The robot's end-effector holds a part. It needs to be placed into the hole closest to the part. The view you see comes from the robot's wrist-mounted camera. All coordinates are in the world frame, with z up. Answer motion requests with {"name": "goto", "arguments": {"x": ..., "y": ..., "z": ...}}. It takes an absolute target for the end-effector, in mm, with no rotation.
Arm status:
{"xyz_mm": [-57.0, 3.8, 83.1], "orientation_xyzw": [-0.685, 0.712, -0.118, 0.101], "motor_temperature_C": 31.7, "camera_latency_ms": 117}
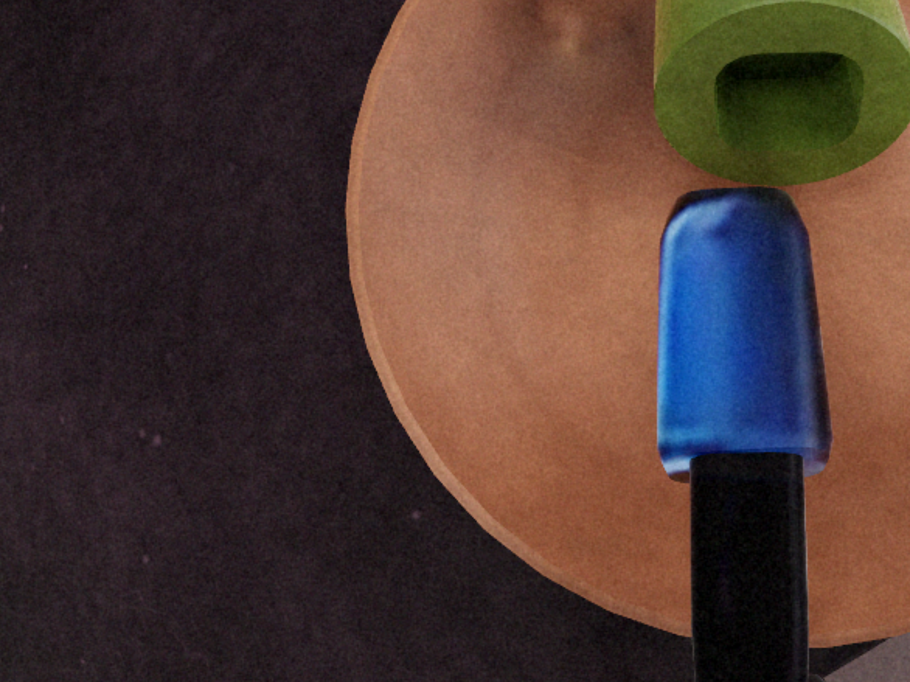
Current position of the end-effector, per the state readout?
[-57.0, 3.8, 83.1]
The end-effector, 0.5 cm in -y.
{"name": "goto", "arguments": {"x": -57.0, "y": -1.2, "z": 83.1}}
